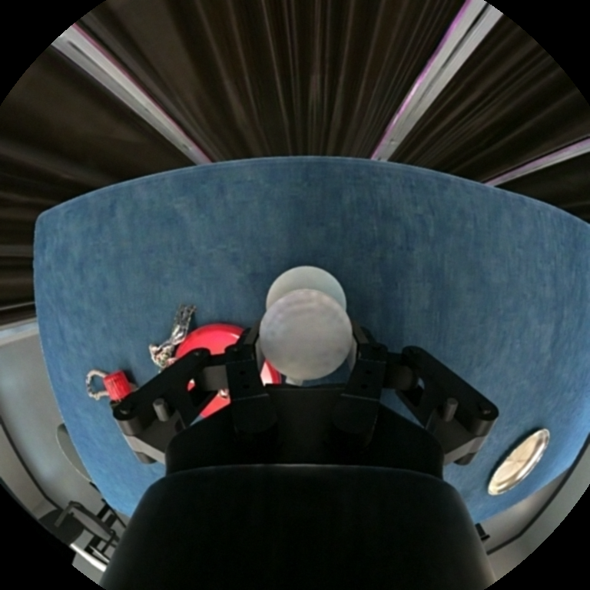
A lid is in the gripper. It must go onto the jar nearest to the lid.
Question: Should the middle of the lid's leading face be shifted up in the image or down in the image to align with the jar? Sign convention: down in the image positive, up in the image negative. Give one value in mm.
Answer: -14.9

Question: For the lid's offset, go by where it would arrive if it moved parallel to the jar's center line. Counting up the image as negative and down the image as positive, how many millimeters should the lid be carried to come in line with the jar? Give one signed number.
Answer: -14.9 mm

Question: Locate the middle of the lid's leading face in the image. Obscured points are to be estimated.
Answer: [305, 333]

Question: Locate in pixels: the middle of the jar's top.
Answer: [306, 306]

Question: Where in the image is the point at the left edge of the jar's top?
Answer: [265, 306]

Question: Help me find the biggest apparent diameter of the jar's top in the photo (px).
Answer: 81

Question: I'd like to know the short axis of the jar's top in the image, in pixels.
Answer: 78

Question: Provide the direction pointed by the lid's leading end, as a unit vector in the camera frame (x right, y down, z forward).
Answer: [0.05, -0.12, 0.99]

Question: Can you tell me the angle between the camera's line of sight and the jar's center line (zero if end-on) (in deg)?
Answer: 9.5

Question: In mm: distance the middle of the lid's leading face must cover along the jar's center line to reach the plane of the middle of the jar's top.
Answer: Hard to tell from nearly end-on: roughly 0 to 7 mm. A side view would help.
